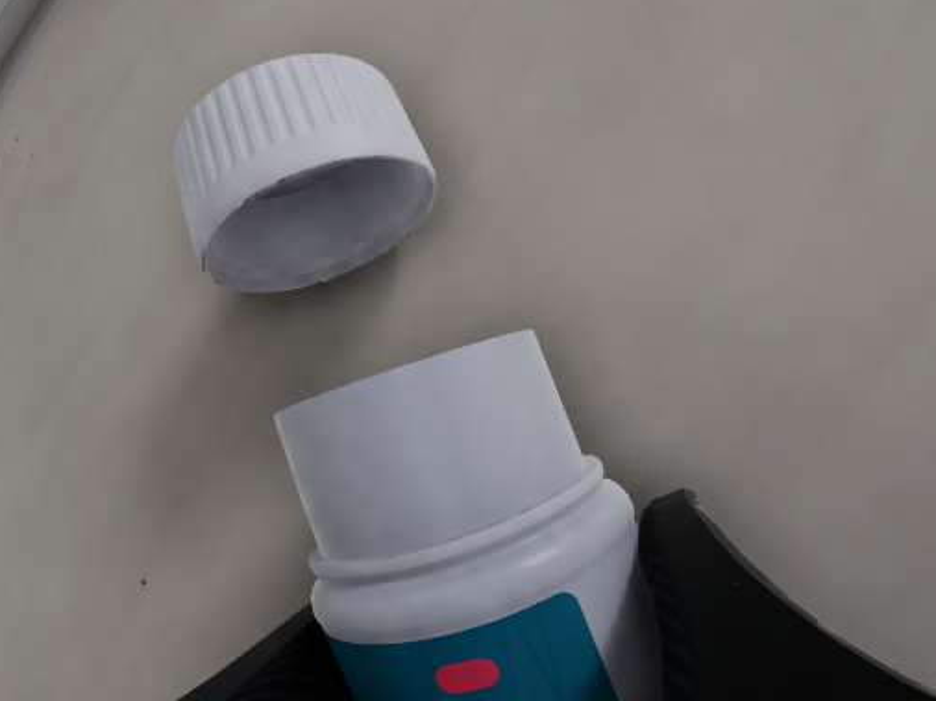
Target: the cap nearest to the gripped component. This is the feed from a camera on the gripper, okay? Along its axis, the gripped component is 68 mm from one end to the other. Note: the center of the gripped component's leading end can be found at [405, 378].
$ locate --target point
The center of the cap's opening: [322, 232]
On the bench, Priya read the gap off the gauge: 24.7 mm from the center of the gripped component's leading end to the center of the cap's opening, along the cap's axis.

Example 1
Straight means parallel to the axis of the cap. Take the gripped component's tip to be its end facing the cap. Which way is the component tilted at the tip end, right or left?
Right

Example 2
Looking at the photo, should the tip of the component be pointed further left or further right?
It should be pointed further left.

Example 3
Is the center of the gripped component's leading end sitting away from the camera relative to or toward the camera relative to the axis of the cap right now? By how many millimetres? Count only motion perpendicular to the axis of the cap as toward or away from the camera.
Toward, 8.8 mm

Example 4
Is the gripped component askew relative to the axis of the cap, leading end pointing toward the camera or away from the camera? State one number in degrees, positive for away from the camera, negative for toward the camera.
-6

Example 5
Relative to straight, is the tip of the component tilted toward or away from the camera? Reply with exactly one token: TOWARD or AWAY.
TOWARD

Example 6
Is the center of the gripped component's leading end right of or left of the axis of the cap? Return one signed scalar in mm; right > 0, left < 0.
2.5

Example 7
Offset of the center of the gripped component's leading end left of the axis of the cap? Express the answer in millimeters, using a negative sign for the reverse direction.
-2.5

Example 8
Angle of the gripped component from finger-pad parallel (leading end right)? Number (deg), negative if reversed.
0

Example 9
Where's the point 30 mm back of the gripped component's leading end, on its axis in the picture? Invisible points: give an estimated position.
[497, 618]

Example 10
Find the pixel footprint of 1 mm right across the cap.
7.2

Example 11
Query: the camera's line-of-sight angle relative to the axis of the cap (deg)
64°

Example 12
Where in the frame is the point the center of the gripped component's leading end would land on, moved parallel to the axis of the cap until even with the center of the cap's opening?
[328, 197]

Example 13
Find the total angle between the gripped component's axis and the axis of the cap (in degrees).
8°
